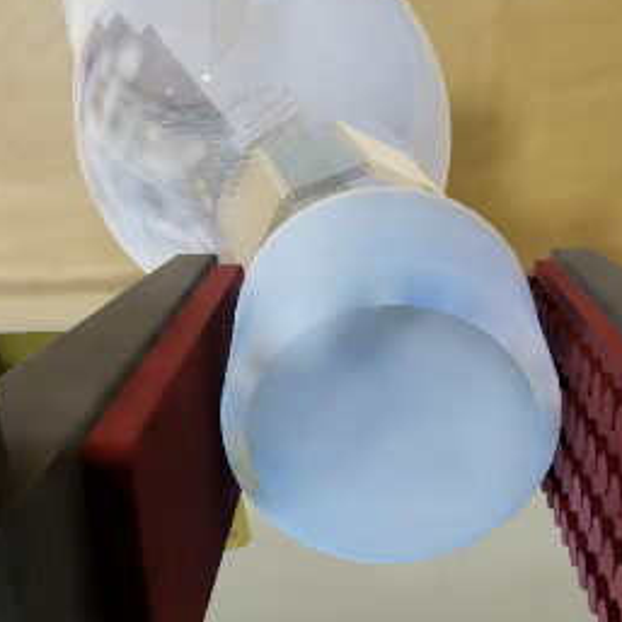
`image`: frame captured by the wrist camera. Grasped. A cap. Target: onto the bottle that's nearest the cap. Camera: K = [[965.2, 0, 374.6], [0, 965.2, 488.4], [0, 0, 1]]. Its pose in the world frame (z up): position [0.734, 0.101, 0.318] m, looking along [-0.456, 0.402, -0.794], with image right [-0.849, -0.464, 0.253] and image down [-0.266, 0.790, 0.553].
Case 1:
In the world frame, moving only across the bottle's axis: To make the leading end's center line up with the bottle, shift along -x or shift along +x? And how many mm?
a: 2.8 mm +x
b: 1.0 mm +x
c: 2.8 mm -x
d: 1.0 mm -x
b
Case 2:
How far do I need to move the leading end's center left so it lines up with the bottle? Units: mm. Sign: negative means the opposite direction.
0.1
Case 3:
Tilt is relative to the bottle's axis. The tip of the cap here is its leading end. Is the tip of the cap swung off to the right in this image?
Yes.
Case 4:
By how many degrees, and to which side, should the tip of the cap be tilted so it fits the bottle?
13° to the left
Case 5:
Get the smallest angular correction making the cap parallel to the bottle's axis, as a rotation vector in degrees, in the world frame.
[7, -11, 0]
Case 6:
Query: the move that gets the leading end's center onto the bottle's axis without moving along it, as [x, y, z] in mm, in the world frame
[1.0, -1.5, 0.0]
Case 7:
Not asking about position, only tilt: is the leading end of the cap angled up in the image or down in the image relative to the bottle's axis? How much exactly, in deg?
Up, 1°
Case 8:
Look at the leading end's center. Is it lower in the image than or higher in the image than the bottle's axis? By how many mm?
Lower, 1.8 mm
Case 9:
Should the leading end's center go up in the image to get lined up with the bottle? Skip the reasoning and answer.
Yes
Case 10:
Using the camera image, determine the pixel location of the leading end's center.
(384, 329)
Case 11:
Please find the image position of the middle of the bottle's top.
(360, 277)
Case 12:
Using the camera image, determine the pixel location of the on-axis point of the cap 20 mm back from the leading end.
(391, 426)
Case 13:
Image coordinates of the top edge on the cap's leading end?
(385, 182)
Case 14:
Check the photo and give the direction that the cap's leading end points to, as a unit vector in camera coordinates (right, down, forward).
[-0.02, -0.58, 0.81]
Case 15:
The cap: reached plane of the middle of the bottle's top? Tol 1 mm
No
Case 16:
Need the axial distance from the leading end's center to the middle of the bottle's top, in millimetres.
10.2 mm
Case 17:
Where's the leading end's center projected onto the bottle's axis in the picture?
(383, 313)
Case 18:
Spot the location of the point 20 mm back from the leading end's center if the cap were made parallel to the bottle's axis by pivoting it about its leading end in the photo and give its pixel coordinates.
(441, 420)
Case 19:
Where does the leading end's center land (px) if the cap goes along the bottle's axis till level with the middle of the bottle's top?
(361, 292)
